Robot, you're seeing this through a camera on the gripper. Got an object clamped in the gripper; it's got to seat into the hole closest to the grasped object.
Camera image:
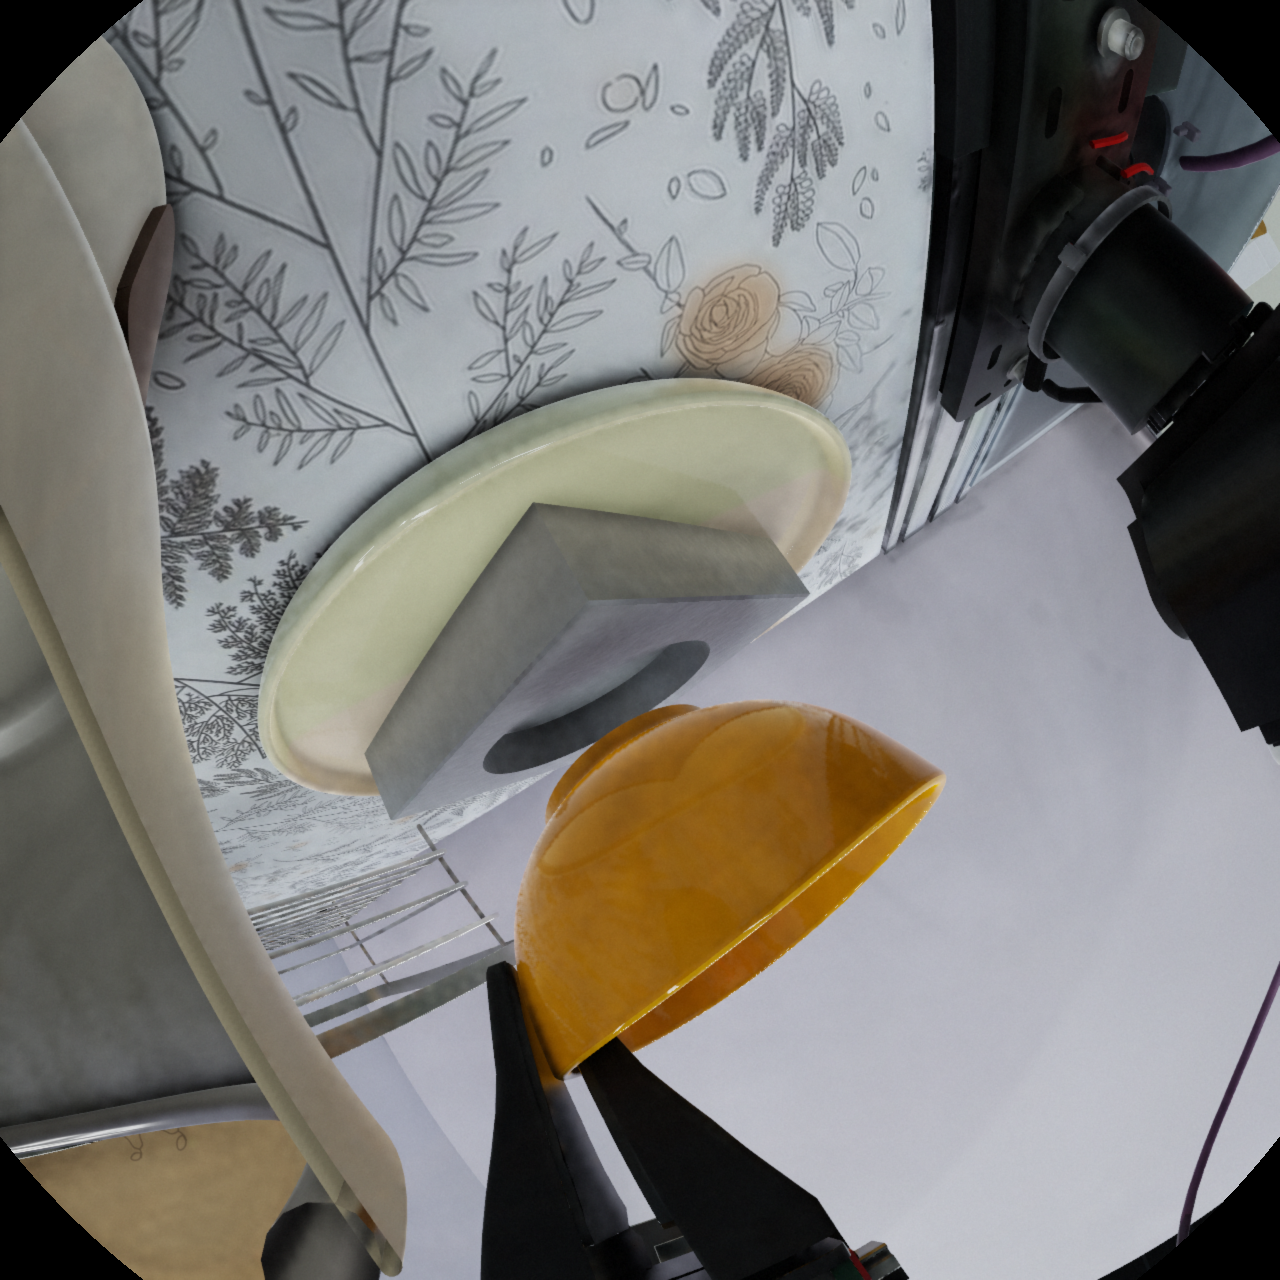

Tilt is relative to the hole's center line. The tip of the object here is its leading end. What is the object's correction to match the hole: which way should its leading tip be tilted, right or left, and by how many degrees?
Right, 7 degrees

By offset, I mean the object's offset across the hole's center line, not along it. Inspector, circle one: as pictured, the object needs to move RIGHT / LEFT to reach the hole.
Right

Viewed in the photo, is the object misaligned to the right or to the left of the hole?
Left

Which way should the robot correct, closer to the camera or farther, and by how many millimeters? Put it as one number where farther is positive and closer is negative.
+30 mm

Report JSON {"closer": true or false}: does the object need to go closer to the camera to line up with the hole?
{"closer": false}

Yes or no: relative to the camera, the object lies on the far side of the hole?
No

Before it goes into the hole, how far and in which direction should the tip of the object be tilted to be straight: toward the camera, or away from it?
21° toward the camera

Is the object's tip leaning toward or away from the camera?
It's leaning away from the camera.
